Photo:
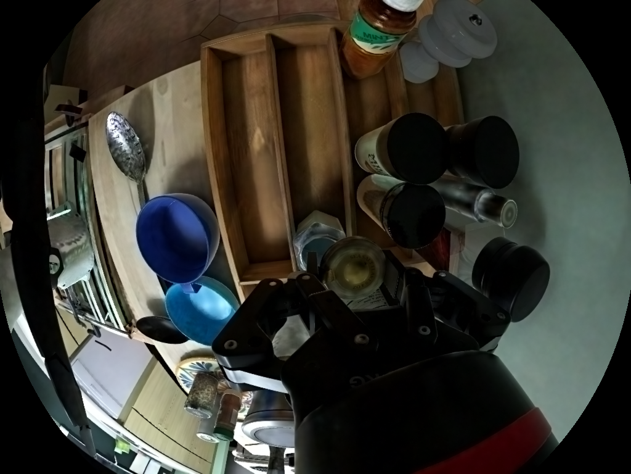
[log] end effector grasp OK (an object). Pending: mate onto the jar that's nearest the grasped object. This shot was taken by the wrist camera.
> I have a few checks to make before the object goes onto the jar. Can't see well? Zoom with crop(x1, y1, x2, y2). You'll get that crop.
crop(240, 180, 400, 340)
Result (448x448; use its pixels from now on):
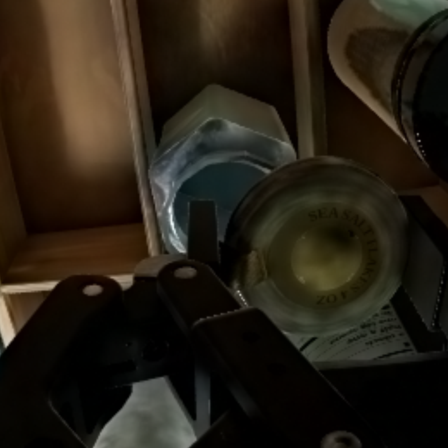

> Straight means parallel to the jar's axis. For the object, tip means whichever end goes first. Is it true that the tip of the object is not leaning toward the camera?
Yes

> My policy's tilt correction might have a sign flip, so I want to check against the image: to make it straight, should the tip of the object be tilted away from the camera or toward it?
The tip should be tilted toward the camera.

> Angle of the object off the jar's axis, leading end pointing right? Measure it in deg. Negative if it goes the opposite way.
-1

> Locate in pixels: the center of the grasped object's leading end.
[317, 247]

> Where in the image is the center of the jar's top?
[233, 224]

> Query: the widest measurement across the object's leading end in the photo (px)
187 px

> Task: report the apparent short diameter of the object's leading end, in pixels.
167 px

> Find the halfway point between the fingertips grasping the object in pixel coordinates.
[302, 224]

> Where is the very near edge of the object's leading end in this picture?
[294, 159]

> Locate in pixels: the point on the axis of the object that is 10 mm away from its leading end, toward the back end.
[325, 263]

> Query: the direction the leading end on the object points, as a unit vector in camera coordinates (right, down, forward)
[-0.04, -0.27, 0.96]

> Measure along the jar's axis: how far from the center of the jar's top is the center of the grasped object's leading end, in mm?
25.5 mm
